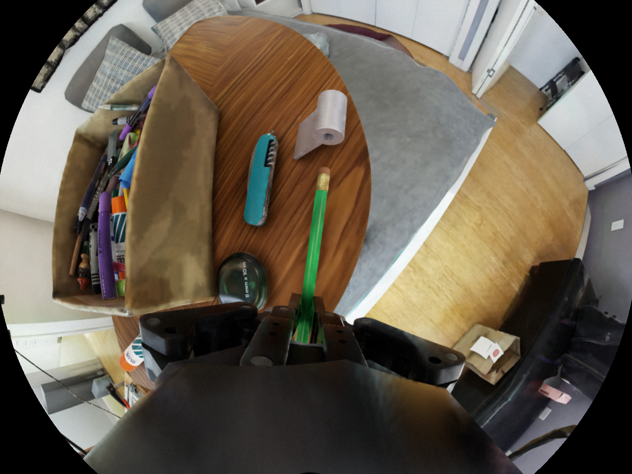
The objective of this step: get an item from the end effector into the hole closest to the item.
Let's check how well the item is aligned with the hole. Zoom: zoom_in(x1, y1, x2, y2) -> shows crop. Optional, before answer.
zoom_in(280, 120, 380, 220)
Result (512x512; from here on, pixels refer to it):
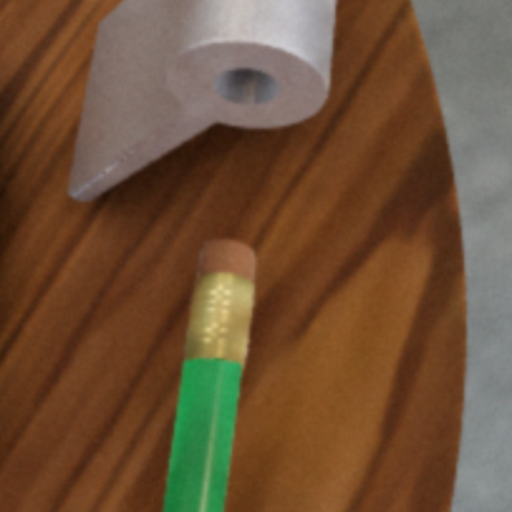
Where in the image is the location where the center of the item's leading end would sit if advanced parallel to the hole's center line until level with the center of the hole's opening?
(247, 99)
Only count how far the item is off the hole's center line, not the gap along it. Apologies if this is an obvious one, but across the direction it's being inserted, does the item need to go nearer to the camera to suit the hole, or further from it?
nearer
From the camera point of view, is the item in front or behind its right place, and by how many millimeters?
Behind, 3.7 mm
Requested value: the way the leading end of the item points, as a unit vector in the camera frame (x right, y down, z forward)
[0.13, -0.99, 0.11]
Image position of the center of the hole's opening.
(246, 87)
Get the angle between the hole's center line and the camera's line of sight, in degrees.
57°
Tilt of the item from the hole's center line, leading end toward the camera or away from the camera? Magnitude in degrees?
Toward, 1°
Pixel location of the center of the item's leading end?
(229, 247)
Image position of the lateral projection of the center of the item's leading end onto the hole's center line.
(228, 236)
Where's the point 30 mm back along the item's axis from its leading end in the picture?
(204, 439)
